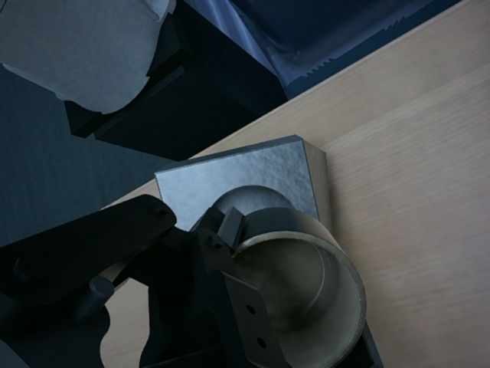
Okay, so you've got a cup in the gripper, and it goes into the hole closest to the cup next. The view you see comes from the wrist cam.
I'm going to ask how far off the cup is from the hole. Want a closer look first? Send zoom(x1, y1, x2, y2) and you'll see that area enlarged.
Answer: zoom(140, 128, 380, 368)
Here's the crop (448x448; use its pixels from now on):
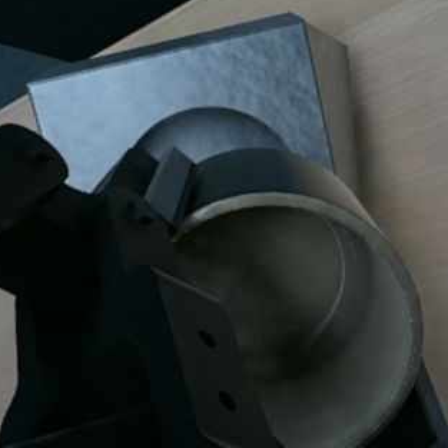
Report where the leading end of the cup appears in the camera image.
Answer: (255, 261)
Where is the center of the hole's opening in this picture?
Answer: (210, 197)
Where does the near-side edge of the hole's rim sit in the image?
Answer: (200, 106)
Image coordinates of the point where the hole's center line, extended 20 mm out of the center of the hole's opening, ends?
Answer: (211, 218)
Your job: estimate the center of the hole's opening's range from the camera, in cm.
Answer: 23.6 cm
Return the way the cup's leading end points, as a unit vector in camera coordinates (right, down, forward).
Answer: [0.01, -0.17, 0.98]
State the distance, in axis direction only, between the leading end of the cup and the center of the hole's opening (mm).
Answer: 59.6
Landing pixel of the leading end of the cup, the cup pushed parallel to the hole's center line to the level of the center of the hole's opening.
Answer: (242, 188)
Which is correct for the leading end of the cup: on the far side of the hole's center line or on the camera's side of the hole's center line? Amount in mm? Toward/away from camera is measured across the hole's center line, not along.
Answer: 2.0 mm to the camera's side
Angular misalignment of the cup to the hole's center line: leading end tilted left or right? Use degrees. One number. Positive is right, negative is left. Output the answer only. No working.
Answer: 0.2
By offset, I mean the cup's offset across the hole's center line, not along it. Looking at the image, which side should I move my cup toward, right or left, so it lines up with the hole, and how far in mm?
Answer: Left, 10.4 mm
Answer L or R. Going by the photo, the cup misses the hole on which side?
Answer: R
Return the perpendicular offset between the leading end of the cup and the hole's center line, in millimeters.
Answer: 10.6
